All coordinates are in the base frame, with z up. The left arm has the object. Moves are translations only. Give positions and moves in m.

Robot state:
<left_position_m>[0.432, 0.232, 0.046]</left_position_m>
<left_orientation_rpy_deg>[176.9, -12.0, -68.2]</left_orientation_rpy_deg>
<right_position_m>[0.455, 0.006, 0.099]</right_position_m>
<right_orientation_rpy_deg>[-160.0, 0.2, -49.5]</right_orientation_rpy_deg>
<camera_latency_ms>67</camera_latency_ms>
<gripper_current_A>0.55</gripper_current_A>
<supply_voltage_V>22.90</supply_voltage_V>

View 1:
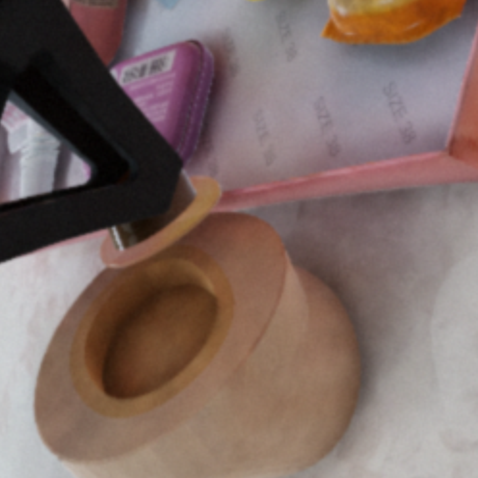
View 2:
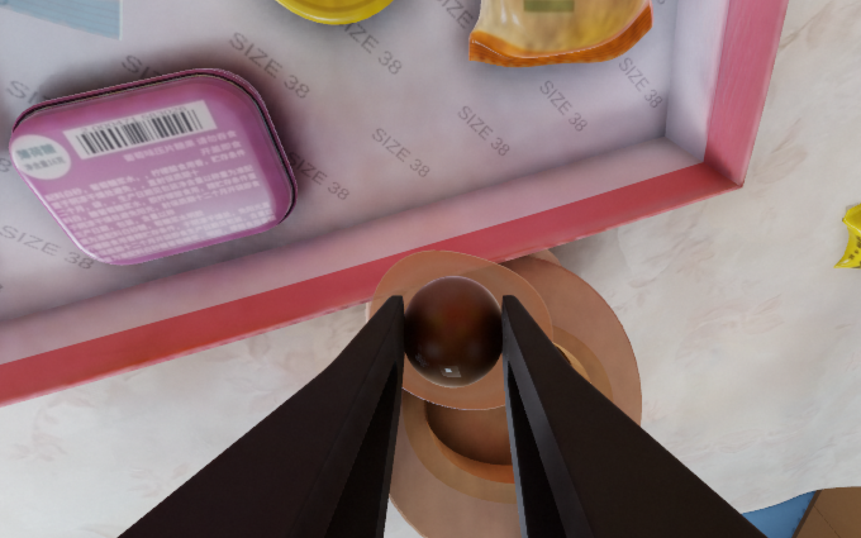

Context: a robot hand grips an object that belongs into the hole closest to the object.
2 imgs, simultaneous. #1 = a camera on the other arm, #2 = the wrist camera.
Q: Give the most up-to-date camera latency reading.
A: 67 ms
